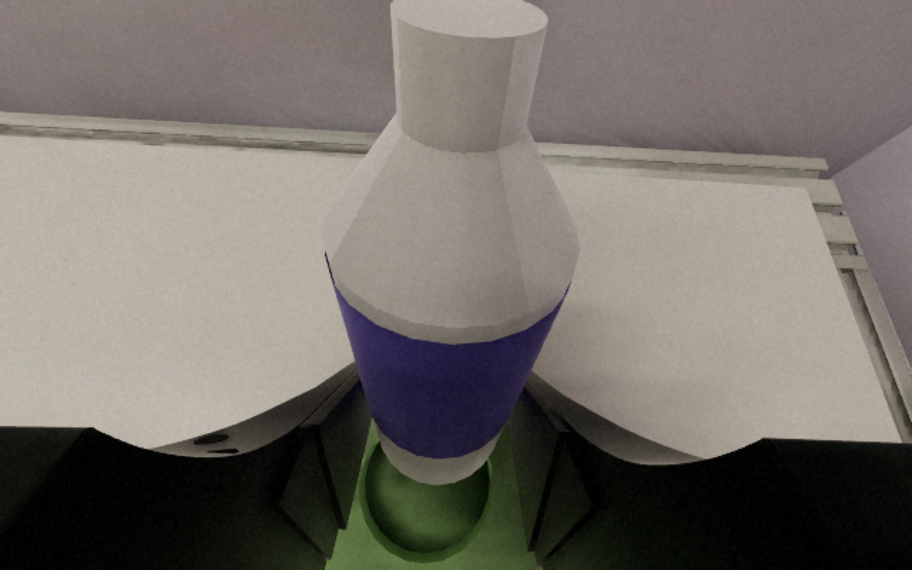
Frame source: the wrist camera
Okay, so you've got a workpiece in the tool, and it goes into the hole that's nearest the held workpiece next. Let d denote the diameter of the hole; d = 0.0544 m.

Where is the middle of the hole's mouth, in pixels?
[427, 483]
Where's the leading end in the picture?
[438, 417]
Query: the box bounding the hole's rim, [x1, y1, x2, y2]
[359, 412, 493, 563]
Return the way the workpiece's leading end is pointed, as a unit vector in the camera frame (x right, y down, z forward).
[-0.06, 0.64, 0.77]
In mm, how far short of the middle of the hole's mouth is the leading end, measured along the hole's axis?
Can't tell exactly from nearly end-on: roughly 0 to 14 mm. A look from the side would help.
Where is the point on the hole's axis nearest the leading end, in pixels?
[426, 485]
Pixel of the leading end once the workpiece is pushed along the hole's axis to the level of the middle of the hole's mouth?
[438, 418]
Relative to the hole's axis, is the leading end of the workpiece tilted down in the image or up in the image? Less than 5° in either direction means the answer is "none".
down
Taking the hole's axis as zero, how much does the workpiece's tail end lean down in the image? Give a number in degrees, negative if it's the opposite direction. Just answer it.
-19
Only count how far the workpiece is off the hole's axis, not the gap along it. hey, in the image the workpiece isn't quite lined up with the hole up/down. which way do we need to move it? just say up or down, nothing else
down
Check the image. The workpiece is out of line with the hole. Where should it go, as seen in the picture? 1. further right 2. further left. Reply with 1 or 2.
2
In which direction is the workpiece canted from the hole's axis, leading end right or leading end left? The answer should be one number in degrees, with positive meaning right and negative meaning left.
-1
